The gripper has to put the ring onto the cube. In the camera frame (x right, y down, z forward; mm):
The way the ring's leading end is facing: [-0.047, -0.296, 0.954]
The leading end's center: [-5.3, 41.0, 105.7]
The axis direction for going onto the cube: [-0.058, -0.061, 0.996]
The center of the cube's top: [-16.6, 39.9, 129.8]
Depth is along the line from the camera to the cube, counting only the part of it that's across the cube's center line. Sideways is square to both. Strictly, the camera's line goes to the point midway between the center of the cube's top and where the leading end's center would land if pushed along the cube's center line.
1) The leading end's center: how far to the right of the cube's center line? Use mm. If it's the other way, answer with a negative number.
9.9
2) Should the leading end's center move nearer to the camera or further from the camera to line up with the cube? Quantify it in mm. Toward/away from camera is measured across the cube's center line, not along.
1.3 mm further
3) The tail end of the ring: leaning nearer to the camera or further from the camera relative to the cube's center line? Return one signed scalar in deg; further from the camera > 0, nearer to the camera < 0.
13.7
